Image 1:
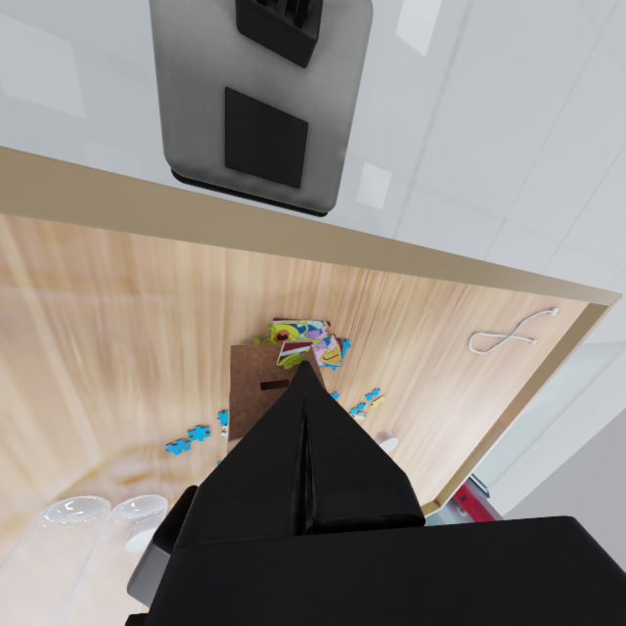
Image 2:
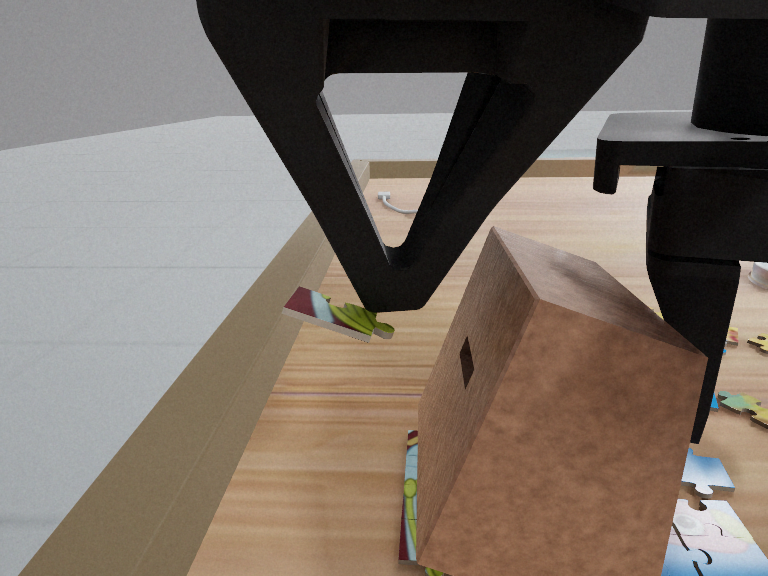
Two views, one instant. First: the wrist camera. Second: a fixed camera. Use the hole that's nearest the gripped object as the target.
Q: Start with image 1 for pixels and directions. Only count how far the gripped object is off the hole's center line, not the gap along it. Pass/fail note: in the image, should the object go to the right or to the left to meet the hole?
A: To the left
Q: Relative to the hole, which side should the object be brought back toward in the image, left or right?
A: Left
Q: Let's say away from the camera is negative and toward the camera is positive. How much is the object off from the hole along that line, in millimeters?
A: -3.4 mm
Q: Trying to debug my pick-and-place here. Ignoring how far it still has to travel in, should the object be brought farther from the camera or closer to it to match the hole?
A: Closer
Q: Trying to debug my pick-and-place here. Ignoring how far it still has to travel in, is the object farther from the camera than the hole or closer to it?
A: Farther
